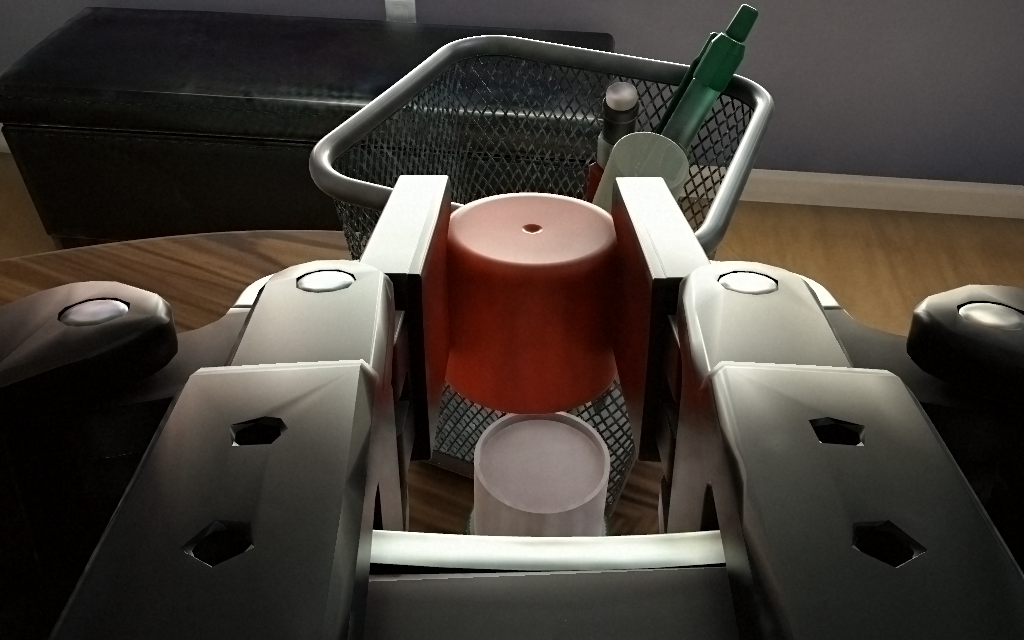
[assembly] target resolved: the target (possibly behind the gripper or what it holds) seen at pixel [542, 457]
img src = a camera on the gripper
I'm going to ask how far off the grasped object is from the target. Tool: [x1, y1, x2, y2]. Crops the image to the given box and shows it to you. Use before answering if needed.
[290, 50, 880, 640]
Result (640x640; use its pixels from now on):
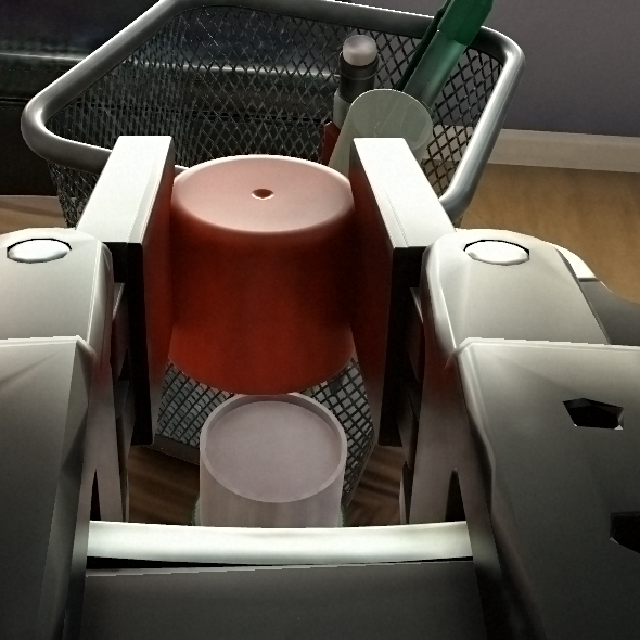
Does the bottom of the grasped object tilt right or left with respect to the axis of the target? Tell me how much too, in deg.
1° right
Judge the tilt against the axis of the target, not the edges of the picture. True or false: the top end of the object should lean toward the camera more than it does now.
True
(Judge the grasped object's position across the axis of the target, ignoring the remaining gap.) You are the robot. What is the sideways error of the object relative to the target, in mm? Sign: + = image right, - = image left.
-2.9 mm
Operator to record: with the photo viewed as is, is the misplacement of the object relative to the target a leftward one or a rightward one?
Leftward
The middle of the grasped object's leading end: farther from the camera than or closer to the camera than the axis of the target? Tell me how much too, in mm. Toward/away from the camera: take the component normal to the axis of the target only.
3.8 mm closer
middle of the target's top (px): (273, 442)
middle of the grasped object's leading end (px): (258, 336)
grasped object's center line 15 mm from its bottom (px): (261, 239)
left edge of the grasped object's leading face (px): (162, 332)
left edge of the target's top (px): (199, 437)
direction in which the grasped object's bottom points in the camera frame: [-0.01, 0.85, 0.53]
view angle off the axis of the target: 41°
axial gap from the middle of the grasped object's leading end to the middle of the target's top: 25.8 mm
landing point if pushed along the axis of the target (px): (253, 459)
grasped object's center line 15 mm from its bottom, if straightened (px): (262, 248)
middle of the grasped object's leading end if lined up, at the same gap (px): (281, 319)
